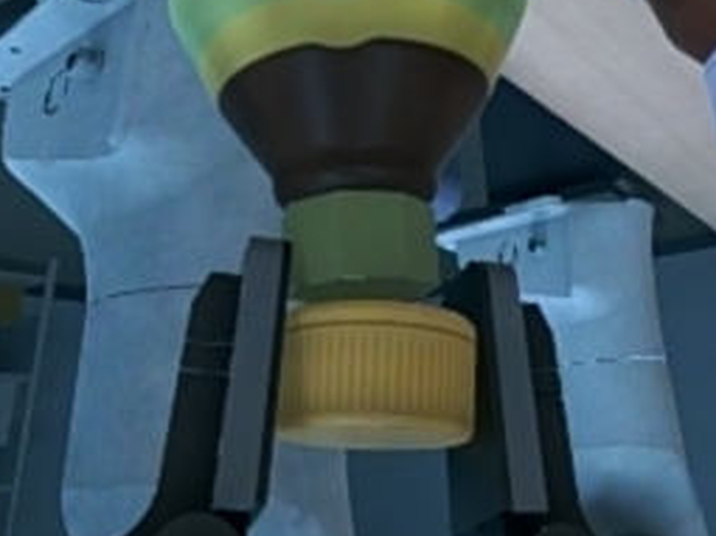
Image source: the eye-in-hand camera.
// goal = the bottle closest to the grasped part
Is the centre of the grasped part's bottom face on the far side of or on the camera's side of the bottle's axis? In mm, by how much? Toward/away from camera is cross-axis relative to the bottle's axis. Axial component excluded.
Can't tell exactly from this view: somewhere between 9 mm to the camera's side and 2 mm to the far side. I'd look again from closer, or from another side.

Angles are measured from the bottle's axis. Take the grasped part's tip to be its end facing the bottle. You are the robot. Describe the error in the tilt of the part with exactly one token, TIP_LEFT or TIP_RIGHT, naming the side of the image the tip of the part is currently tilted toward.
TIP_RIGHT

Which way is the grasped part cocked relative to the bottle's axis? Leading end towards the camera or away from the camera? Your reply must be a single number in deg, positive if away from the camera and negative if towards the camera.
5
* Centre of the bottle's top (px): (359, 292)
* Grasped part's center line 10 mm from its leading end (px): (372, 392)
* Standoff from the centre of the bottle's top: 5 mm
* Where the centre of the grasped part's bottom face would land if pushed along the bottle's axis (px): (374, 291)
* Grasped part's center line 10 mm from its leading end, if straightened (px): (377, 393)
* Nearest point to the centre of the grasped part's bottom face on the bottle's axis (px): (359, 325)
